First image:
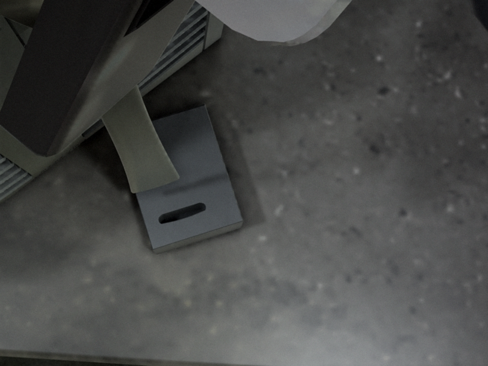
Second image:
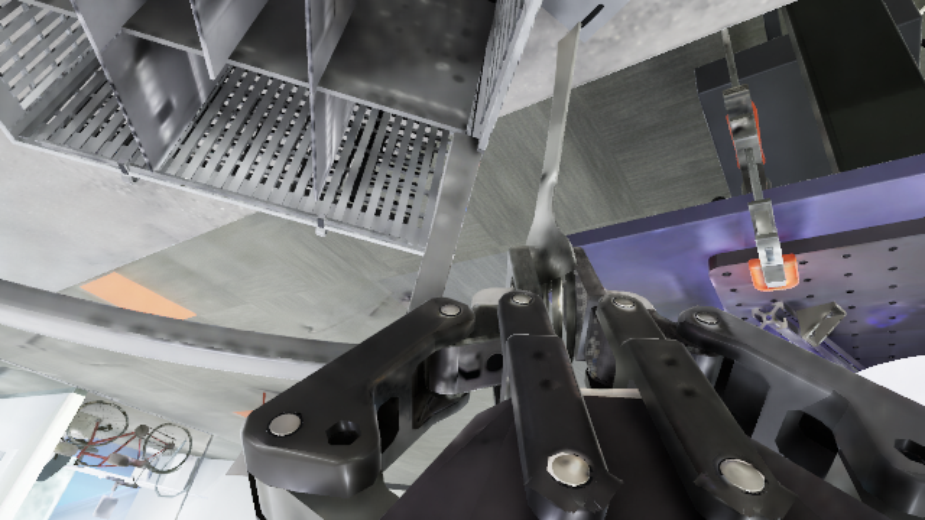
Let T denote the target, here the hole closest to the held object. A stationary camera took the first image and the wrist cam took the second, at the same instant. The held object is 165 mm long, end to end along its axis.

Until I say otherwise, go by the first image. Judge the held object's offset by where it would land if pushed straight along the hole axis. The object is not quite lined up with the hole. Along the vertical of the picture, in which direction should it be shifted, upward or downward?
Downward

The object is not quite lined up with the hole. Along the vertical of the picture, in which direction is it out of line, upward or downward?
Upward

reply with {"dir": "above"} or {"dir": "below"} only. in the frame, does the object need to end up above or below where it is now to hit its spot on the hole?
{"dir": "below"}

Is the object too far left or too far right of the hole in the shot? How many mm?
Left, 7.2 mm
